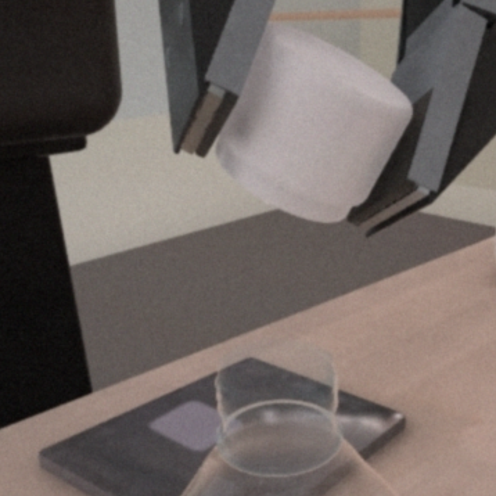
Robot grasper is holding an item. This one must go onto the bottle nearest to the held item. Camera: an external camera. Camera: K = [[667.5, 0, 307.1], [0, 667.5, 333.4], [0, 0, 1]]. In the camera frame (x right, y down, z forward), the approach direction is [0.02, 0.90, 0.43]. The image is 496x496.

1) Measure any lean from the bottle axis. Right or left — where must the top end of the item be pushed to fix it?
It must be pushed to the left.
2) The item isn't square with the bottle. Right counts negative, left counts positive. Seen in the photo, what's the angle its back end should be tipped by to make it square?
27°
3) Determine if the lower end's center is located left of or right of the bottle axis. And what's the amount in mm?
Right, 3 mm
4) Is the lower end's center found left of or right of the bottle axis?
Right
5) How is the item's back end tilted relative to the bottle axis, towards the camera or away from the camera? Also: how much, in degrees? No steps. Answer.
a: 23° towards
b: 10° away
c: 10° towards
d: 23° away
c
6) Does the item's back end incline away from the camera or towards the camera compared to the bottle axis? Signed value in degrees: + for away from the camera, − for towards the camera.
-10
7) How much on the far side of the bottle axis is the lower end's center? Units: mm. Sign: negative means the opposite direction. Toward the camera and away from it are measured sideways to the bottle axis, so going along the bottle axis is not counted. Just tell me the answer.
5
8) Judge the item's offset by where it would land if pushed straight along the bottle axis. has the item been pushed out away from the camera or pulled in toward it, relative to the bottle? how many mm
pushed out away from the camera, 5 mm
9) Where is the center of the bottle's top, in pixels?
[276, 373]
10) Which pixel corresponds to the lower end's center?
[282, 180]
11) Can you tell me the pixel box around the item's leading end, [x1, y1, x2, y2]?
[213, 140, 346, 223]
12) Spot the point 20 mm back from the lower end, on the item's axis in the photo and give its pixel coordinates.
[329, 87]
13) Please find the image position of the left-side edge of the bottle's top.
[215, 375]
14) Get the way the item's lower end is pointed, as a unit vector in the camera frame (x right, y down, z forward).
[-0.45, 0.74, 0.50]
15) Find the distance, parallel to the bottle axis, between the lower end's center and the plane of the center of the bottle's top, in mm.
41 mm
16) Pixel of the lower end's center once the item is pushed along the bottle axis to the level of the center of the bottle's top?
[289, 362]
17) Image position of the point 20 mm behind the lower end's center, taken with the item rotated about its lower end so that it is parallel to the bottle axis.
[278, 72]
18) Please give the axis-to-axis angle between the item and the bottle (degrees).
29°
